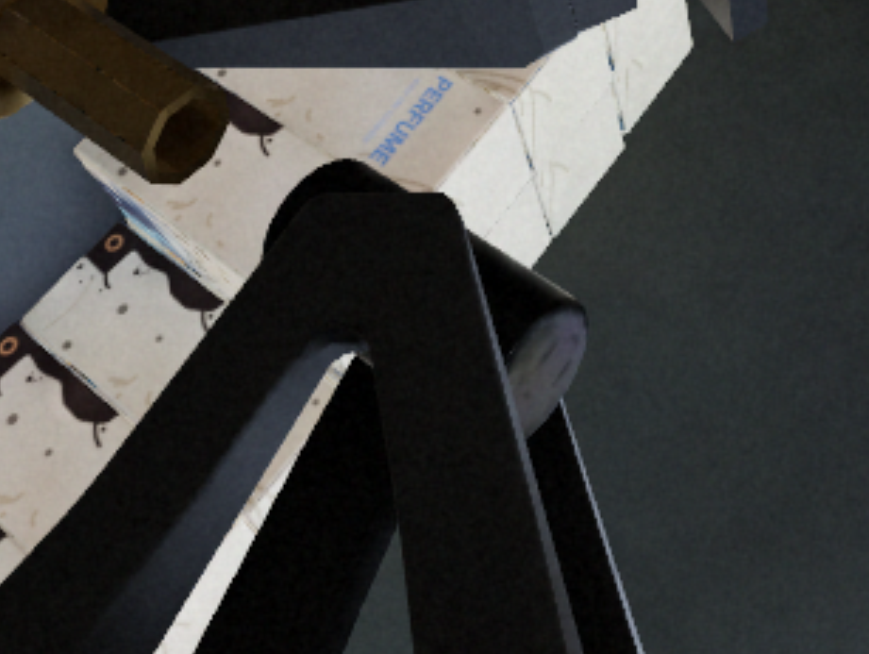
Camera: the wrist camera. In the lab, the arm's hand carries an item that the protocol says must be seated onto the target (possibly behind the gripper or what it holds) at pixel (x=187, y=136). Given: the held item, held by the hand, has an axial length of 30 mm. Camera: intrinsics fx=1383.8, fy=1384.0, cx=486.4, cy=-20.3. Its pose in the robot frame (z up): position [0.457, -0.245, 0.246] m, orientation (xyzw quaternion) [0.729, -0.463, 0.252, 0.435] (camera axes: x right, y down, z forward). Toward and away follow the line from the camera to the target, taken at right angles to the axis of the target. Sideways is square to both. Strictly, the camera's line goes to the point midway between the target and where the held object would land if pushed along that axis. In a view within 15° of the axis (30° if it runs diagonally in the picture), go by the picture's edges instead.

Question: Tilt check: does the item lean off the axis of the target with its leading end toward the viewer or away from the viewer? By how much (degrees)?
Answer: 3 degrees away
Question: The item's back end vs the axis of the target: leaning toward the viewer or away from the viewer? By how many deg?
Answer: 3 degrees toward
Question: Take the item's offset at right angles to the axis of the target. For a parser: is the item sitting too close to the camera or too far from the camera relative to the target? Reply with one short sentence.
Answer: It is too far from the camera.
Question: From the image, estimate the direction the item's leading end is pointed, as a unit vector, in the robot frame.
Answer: [-0.01, -0.06, -1.00]
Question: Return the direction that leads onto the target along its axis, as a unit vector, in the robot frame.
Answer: [0.00, 0.00, -1.00]
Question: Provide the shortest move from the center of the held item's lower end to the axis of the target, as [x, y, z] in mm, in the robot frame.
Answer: [1.9, 6.5, 0.0]
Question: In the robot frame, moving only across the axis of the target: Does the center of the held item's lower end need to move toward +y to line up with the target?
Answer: yes
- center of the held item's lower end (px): [315, 224]
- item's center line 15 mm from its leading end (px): [422, 298]
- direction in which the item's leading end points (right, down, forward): [-0.75, -0.38, 0.54]
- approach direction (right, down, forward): [-0.77, -0.40, 0.49]
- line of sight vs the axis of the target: 53 degrees
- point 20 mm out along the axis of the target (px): [325, 232]
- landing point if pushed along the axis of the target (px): [218, 157]
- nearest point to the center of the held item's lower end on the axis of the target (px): [286, 205]
